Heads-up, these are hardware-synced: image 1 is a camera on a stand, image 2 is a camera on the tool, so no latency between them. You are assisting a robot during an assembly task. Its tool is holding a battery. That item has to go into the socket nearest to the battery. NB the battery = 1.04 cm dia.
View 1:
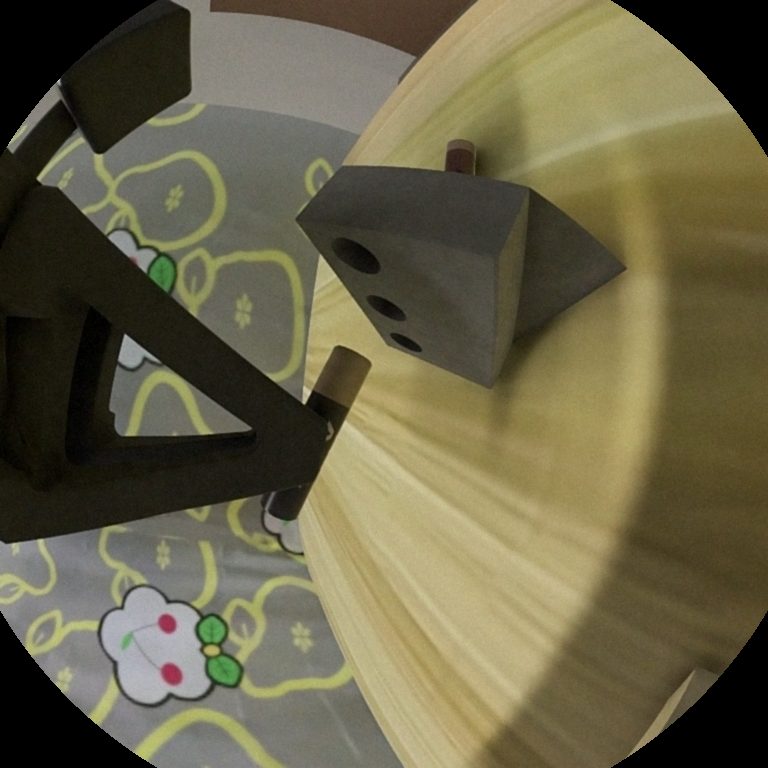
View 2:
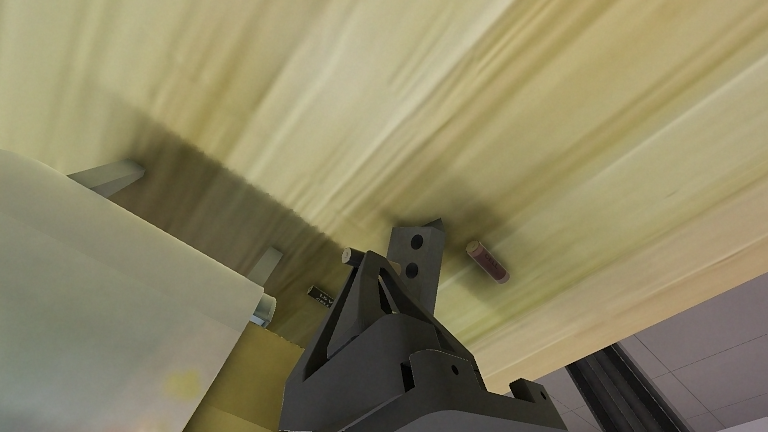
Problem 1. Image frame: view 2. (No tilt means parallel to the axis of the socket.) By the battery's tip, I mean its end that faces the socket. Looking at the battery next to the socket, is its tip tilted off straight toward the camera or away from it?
Its tip is tilted off toward the camera.

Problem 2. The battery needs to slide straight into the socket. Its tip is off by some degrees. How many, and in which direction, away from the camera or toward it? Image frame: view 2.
2 degrees, toward the camera.

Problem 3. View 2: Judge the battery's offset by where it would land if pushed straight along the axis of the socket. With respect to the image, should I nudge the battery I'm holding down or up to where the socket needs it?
up
